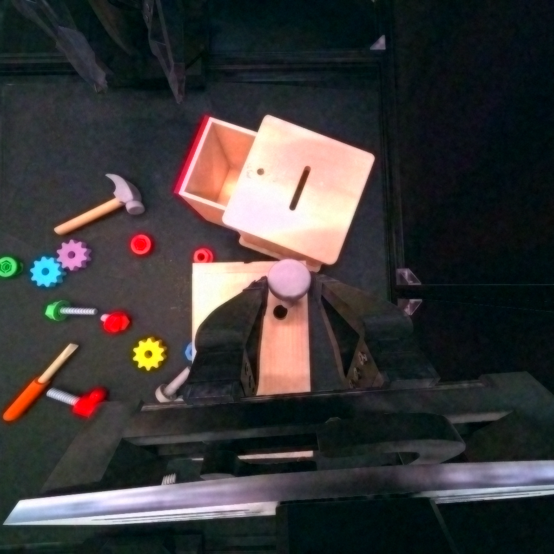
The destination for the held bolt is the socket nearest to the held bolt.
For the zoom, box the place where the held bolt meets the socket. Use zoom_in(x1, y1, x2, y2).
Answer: zoom_in(240, 230, 340, 330)
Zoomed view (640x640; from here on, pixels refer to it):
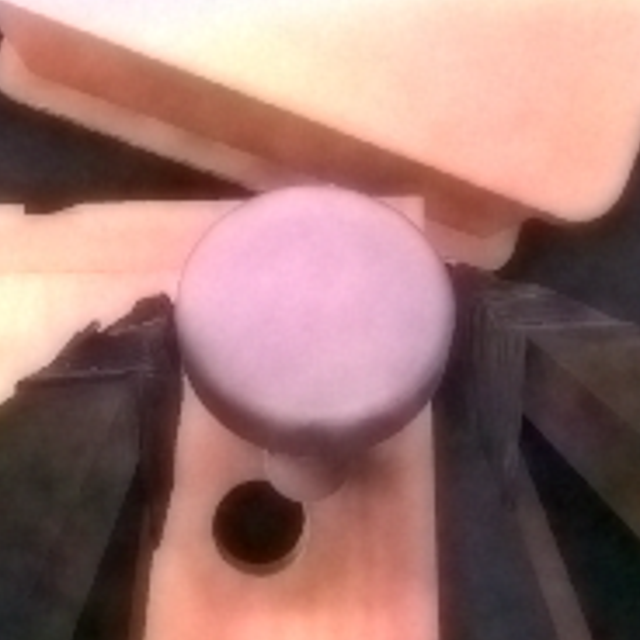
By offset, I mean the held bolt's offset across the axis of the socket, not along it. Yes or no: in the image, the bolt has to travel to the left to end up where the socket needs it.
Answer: Yes
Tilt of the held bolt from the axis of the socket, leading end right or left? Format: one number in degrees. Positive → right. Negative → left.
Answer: 2
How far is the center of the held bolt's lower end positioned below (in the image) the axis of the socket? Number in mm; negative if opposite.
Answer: -11.9
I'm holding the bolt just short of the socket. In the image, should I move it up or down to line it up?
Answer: down
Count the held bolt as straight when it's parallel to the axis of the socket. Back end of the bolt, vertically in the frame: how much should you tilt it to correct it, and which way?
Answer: 26°, down
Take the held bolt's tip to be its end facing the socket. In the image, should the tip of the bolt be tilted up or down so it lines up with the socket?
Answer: up
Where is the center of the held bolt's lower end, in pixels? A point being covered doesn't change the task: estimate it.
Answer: (307, 462)
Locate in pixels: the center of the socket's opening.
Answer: (260, 527)
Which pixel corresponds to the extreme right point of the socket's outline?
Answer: (309, 527)
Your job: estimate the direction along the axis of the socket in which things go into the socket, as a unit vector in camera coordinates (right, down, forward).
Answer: [-0.01, 0.05, 1.00]
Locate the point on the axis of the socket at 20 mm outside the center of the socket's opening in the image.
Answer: (264, 546)
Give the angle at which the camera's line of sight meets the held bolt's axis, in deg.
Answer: 21
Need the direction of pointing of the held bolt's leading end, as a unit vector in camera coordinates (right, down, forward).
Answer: [0.04, 0.48, 0.88]
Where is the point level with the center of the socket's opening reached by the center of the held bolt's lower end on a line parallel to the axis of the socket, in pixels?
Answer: (303, 457)
